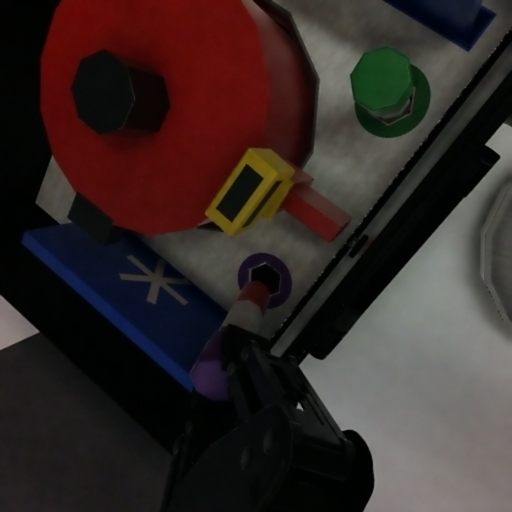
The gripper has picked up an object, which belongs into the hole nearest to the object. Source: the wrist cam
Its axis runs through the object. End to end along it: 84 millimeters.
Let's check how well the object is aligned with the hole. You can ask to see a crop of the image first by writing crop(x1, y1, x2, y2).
crop(190, 240, 290, 340)
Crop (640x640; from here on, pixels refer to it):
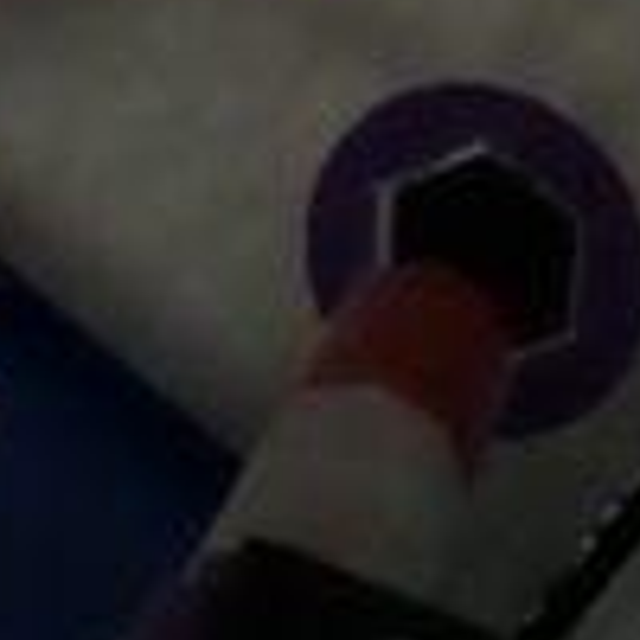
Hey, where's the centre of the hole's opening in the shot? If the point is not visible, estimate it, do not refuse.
(474, 264)
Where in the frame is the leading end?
(443, 301)
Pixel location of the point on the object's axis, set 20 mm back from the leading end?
(394, 405)
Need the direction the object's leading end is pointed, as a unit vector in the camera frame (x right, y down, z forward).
[0.21, -0.35, 0.91]
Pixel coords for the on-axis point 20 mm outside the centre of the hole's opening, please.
(388, 332)
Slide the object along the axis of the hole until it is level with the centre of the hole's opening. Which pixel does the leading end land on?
(452, 294)
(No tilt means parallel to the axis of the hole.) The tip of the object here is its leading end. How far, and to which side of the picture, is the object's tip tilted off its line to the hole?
9.5° to the left
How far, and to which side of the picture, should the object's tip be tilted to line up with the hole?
9.5° to the right
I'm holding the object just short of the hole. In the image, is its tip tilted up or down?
Up
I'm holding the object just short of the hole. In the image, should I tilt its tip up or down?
Down
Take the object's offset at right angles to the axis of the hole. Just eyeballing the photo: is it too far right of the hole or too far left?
It's too far left.
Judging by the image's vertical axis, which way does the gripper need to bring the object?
Up
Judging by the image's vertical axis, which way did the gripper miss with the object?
Down
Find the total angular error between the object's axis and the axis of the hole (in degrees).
12.0
